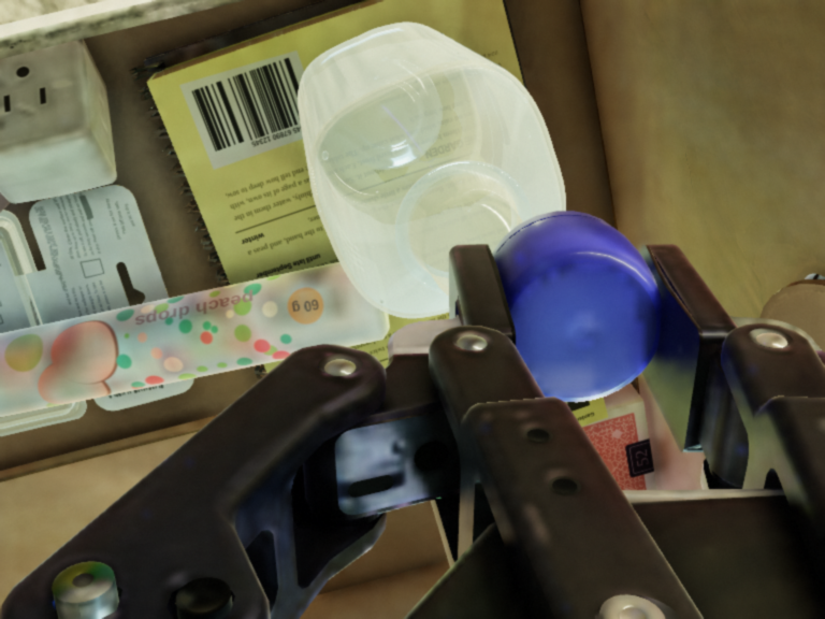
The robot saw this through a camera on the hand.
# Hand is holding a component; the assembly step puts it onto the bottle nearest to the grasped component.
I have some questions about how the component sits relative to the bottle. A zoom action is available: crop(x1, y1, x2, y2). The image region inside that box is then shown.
crop(340, 80, 710, 450)
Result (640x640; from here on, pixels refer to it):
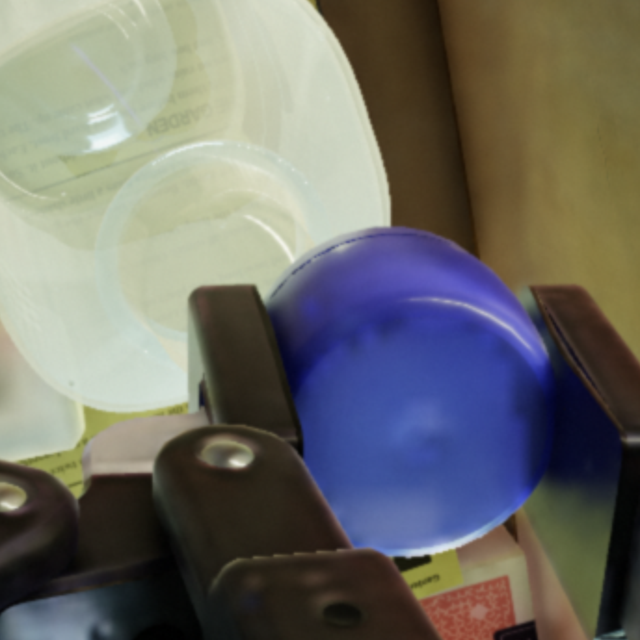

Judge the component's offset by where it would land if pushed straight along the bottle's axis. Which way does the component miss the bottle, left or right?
right

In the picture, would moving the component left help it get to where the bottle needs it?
Yes

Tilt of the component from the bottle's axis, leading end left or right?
right

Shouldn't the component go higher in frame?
No

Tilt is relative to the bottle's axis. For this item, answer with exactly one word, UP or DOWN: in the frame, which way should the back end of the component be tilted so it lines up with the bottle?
UP
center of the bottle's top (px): (243, 303)
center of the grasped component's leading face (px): (377, 346)
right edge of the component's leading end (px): (507, 346)
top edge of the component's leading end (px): (386, 222)
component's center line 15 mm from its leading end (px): (403, 406)
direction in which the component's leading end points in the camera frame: [-0.03, -0.43, 0.90]
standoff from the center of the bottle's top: 28.1 mm
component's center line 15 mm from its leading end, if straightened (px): (419, 398)
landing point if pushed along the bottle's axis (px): (313, 269)
